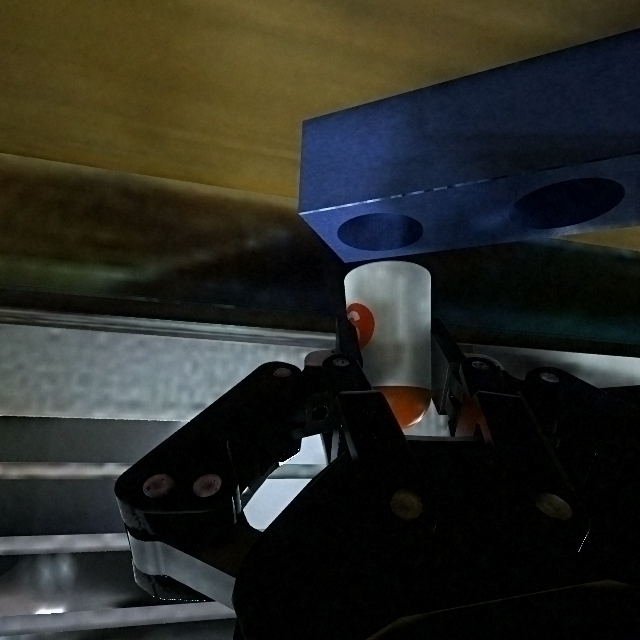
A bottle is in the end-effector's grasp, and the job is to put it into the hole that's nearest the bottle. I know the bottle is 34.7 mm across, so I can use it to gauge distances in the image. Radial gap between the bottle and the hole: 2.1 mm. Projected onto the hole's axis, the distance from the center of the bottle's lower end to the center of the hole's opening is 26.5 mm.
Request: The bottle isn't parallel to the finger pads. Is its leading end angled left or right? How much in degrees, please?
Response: 0°
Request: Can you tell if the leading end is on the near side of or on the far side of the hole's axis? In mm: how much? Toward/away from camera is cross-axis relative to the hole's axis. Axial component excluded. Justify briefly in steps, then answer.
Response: Leading end at [386, 278], hole at [379, 233]
Gap along the axis ≈ 26.5 mm
Pushed straight in, it lands at [386, 219]
Its miss has a component of 13.9 px to the near side
Scale that way ≈ 1.04 px/mm
Offset = 13.9 / 1.04 = 13.4 mm
So: near side, 13.4 mm
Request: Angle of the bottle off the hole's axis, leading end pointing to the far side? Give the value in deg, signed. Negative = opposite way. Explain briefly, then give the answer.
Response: If it were straight, the bottle would be seen about 70° from end-on
It's seen about 66° from end-on
Its rear end leans 70 - 66 = 4° to the near side, so its leading end points to the far side
So: 4
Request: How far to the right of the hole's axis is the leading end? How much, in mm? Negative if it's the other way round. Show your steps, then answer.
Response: Leading end at [386, 278], hole at [379, 233]
Gap along the axis ≈ 26.5 mm
Pushed straight in, it lands at [386, 219]
Its miss has a component of 6.8 px right
Scale that way ≈ 2.3 px/mm
Offset = 6.8 / 2.3 = 3.0 mm
So: 3.0
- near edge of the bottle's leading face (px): [387, 259]
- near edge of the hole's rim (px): [379, 212]
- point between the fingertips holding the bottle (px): [384, 338]
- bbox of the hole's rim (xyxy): [337, 213, 423, 250]
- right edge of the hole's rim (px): [423, 232]
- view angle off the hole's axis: 64°
